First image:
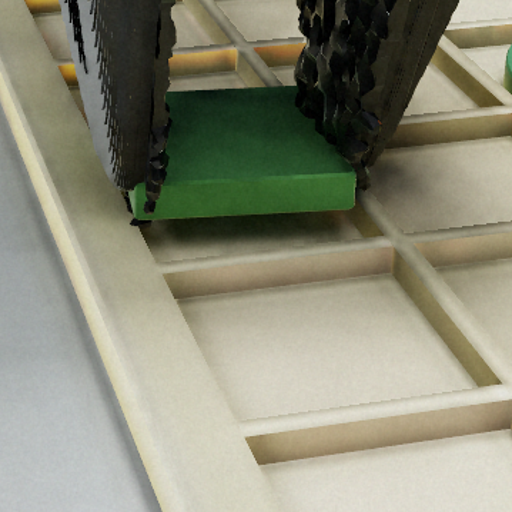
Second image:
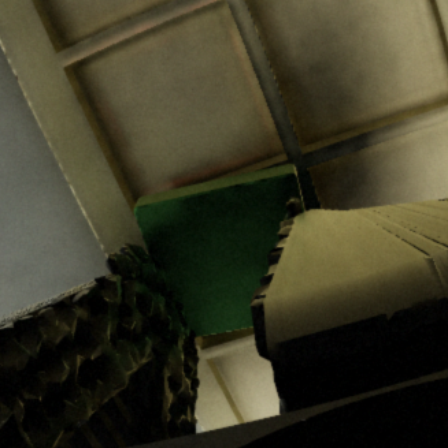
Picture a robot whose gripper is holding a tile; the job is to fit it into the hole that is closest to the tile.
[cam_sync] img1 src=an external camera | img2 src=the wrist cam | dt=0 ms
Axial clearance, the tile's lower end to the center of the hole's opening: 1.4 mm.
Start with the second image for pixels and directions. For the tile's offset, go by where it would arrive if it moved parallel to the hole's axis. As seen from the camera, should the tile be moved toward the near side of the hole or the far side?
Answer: far
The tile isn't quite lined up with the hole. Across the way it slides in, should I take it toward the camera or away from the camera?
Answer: away
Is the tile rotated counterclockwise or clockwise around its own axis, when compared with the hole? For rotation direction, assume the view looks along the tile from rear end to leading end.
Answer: clockwise
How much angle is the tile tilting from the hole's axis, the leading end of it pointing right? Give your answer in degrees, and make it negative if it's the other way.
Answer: 0.6
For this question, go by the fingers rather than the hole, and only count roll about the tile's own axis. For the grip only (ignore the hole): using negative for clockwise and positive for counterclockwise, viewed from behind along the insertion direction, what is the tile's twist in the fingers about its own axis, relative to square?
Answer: -5.4°
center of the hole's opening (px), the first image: (236, 193)
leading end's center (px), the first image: (226, 166)
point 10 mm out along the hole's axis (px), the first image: (239, 118)
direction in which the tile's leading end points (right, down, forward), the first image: [0.02, 0.93, 0.37]
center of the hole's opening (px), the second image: (243, 269)
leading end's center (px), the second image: (233, 250)
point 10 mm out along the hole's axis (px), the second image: (242, 300)
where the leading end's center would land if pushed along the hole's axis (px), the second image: (234, 246)
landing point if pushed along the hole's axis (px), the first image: (225, 176)
